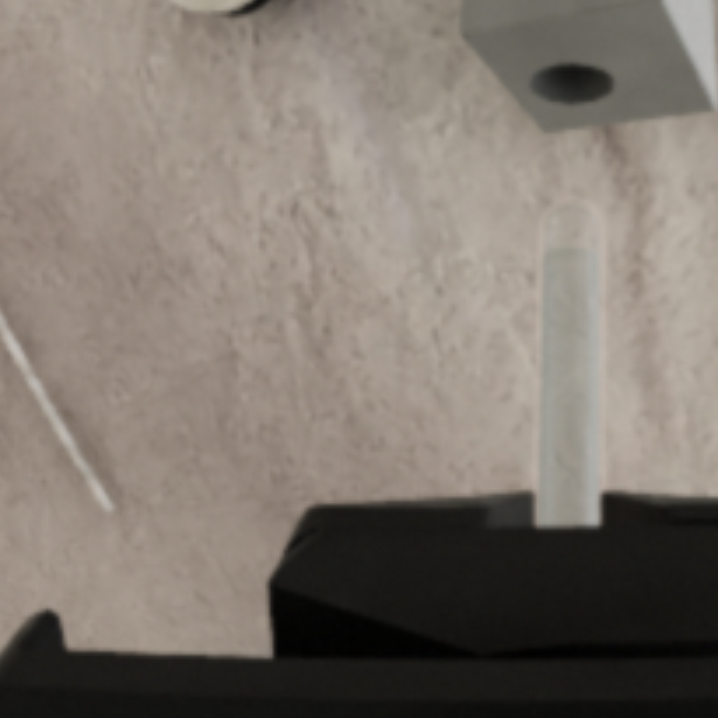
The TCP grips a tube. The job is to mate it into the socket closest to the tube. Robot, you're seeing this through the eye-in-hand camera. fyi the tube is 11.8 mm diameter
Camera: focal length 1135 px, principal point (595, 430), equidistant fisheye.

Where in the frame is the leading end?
(572, 200)

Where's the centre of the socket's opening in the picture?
(571, 84)

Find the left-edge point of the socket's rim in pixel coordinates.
(529, 84)

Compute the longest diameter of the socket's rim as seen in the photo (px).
85

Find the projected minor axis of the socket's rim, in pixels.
39

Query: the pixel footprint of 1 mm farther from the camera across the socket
2.5

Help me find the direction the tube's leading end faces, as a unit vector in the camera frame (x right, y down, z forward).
[0.01, -0.97, 0.24]

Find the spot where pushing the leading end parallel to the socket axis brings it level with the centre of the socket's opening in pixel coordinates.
(573, 79)

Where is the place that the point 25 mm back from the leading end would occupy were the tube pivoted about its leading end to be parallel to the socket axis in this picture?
(571, 336)

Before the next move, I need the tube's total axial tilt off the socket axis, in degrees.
3
